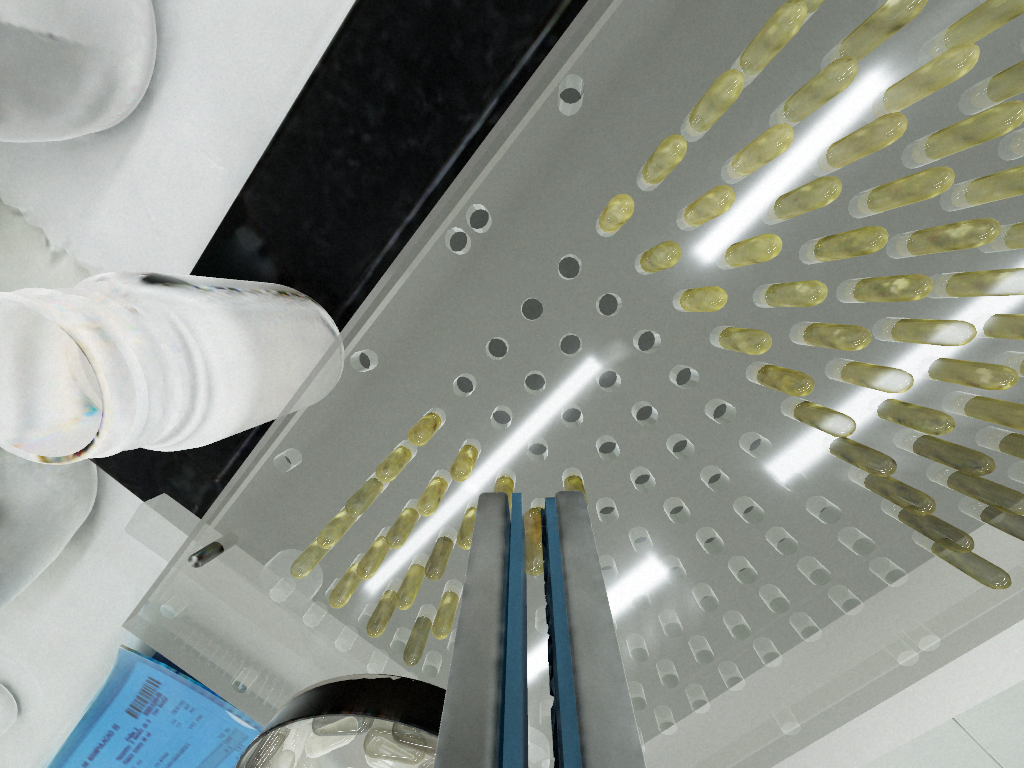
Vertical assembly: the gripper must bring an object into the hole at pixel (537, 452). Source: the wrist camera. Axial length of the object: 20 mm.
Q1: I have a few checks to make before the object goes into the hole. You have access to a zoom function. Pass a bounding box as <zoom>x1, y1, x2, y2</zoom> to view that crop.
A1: <zoom>420, 390, 640, 610</zoom>
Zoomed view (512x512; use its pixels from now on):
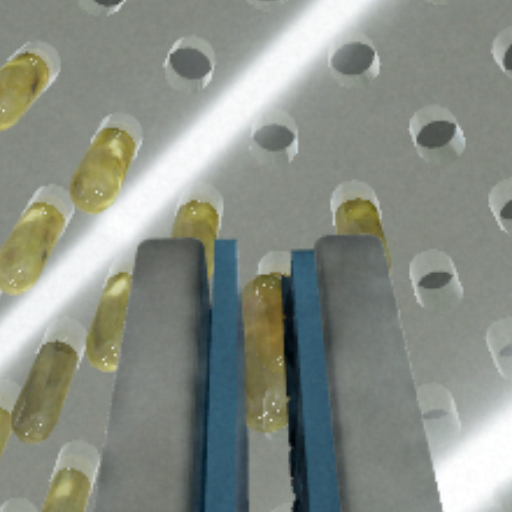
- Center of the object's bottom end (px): (266, 285)
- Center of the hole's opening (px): (273, 146)
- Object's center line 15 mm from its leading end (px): (265, 384)
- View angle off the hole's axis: 24°
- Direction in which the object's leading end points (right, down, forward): [0.07, -0.27, 0.96]
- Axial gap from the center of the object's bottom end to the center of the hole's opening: 18.8 mm
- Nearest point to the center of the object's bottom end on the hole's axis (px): (272, 216)
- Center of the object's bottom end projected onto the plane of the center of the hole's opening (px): (269, 205)

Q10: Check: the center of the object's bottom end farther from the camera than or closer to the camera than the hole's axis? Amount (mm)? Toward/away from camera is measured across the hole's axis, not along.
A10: Farther, 8.6 mm

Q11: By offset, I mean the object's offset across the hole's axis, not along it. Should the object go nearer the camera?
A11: Yes

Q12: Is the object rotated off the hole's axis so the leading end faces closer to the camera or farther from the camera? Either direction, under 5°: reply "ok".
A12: ok
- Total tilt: 3°
